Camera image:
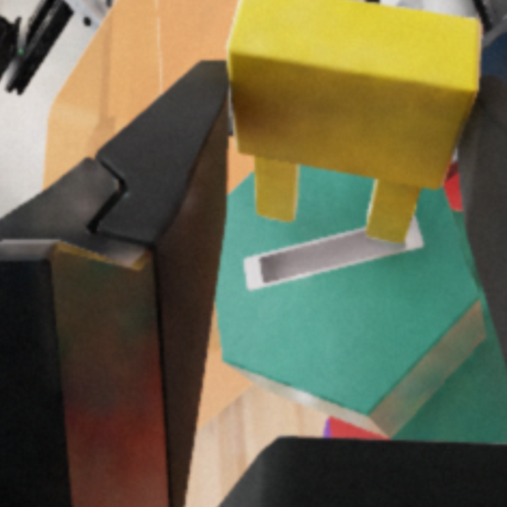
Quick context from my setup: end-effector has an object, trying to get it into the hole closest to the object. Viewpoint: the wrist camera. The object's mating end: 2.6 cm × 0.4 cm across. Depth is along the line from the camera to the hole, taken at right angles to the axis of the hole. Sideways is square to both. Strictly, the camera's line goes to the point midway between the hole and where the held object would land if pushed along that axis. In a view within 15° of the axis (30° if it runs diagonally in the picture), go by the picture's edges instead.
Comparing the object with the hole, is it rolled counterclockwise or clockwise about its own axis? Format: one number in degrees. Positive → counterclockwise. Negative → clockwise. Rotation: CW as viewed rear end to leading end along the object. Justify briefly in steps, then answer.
Across its leading end, its midline runs from (262, 213) to (398, 239)
Matched to the hole, that would run from (262, 237) to (396, 215)
So it's rolled about 21° clockwise
So: -21
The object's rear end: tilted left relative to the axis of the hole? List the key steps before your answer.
Leading end at (329, 226)
50 mm back along its center line: (348, 79)
If it were straight, that would be at (258, 100)
The difference has a component of 88.0 px right
At about 7.61 px/mm, that's 88.0 / 7.61 = 11.6 mm
Its rear end leans asin(11.6 / 50) = 13° that way, so its leading end points left
So: No
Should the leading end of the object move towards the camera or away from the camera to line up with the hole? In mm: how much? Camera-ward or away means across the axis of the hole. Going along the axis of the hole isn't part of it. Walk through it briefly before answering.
Leading end at (329, 226), hole at (331, 252)
Gap along the axis ≈ 4.3 mm
Pushed straight in, it lands at (334, 234)
Its miss has a component of 14.2 px away from the camera
Scale that way ≈ 5.49 px/mm
Offset = 14.2 / 5.49 = 2.6 mm
So: 2.6 mm towards
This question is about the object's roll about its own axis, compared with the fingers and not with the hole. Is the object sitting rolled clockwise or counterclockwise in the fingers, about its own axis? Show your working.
Across its leading end, its midline runs from (262, 213) to (398, 239)
Square in the fingers, that would run from (261, 224) to (398, 228)
So it's rolled about 10° clockwise
So: Clockwise
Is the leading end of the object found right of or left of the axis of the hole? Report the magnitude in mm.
2.1 mm right
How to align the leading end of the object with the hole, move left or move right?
Left
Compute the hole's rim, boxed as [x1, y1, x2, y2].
[258, 221, 407, 284]
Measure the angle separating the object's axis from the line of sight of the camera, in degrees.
22
